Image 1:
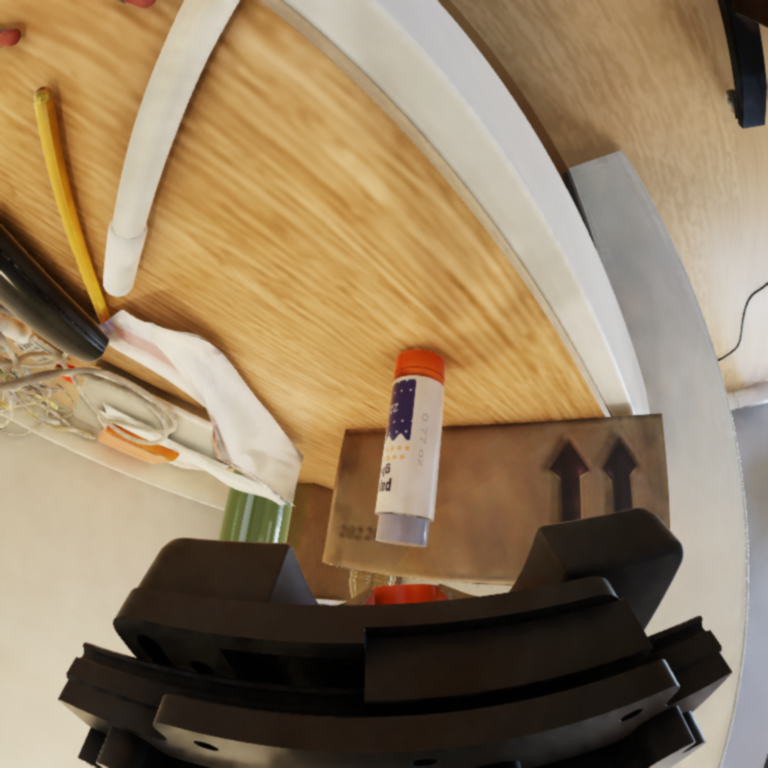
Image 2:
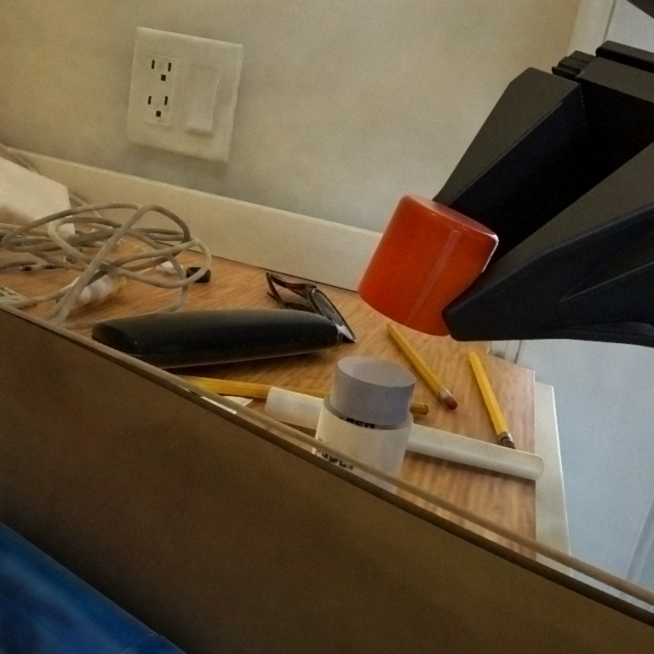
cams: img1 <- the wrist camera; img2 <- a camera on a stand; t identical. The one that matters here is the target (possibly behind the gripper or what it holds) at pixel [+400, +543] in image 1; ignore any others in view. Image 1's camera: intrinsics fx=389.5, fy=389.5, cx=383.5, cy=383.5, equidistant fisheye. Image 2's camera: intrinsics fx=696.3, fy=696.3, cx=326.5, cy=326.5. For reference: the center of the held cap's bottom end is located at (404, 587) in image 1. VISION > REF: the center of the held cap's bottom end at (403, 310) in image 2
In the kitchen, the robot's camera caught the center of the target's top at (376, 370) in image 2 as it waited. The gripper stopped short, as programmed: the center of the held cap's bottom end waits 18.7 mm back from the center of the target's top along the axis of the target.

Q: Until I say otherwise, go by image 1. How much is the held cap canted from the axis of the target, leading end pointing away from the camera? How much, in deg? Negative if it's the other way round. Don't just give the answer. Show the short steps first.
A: If it were straight, the held cap would be seen about 92° from end-on
It's seen about 84° from end-on
Its back end leans 92 - 84 = 8° toward the camera, so its leading end points away from the camera
So: +8

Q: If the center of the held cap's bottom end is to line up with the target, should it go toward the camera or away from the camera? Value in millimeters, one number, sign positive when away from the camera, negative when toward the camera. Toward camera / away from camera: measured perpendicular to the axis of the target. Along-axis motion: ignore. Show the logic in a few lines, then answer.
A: Image 1: leading end at (404, 587), target at (400, 543)
Image 2: leading end at (403, 310), target at (376, 370)
Let g be the gap along the axis, d the offset away from image 1's camera, and s the offset to the right in image 1
s ≈ 4.4 mm
In image 1 it looks 18.6 mm out along the axis: 1.0 g + 0.07 d = 18.6
In image 2 it looks 3.5 mm across the axis (right is positive): -0.73 d + 0.68 s = 3.5
Solving: g = 18.6 mm, d = -0.7 mm
So: +0.7

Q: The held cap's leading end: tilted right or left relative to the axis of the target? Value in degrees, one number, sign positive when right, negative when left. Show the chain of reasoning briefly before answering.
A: Leading end at (404, 587)
10 mm back along its center line: (405, 610)
If it were straight, that would be at (401, 610)
The difference has a component of 4.2 px right
At about 2.43 px/mm, that's 4.2 / 2.43 = 1.7 mm
Its back end leans asin(1.7 / 10) = 10° that way, so its leading end points left
So: -10
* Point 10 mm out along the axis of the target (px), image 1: (397, 566)
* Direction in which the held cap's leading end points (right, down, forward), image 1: [-0.02, -0.81, 0.58]
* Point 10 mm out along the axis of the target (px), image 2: (384, 336)
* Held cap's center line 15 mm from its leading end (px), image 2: (428, 259)
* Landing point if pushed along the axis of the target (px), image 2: (388, 376)
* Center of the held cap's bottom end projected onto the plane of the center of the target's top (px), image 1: (411, 544)

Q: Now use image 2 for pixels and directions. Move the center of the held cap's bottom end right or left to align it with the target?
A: Left
